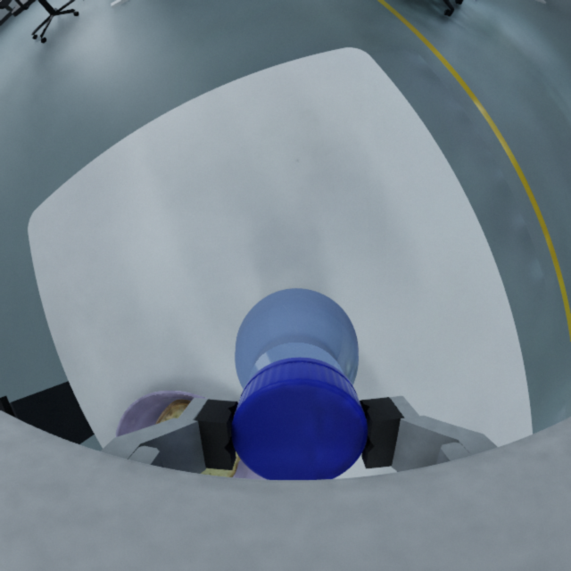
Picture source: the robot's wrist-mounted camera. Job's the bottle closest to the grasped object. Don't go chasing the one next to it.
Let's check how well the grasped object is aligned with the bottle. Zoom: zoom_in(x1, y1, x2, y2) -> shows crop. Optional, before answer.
zoom_in(180, 310, 400, 530)
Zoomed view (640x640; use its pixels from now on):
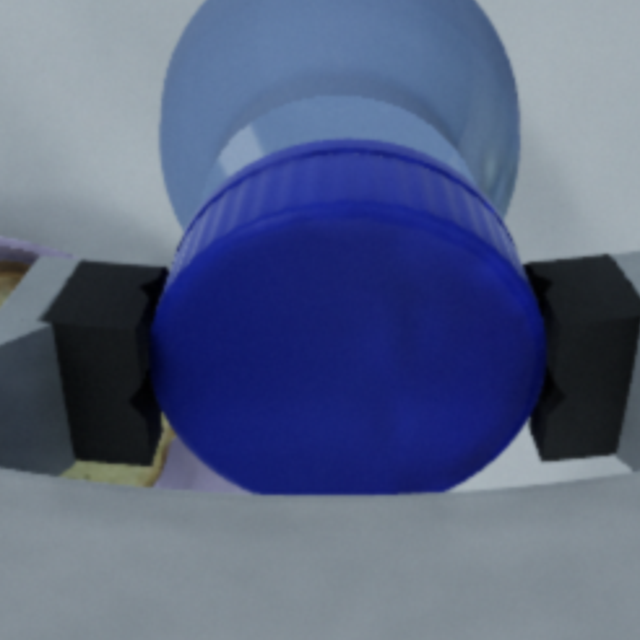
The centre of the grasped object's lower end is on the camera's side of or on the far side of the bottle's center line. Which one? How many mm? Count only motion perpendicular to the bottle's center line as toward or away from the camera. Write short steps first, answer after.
Leading end at (346, 296), bottle at (343, 231)
Gap along the axis ≈ 4.5 mm
Pushed straight on, it lands at (345, 281)
Its miss has a component of 50.0 px away from the camera
Scale that way ≈ 7.49 px/mm
Offset = 50.0 / 7.49 = 6.7 mm
=> far side, 6.7 mm
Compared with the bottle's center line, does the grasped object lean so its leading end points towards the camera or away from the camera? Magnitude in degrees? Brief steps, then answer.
Leading end at (346, 296)
10 mm back along its center line: (346, 340)
If it were straight, that would be at (347, 333)
The difference has a component of 7.6 px away from the camera
At about 8.1 px/mm, that's 7.6 / 8.1 = 0.9 mm
Its rear end leans asin(0.9 / 10) = 5° that way, so its leading end points towards the camera
=> towards, 5°
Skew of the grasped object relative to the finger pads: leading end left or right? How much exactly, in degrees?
right, 1°
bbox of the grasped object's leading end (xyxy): [176, 137, 517, 426]
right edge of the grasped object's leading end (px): (517, 285)
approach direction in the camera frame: [0.03, 0.03, 1.00]
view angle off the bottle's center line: 19°
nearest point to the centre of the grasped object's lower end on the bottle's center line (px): (344, 244)
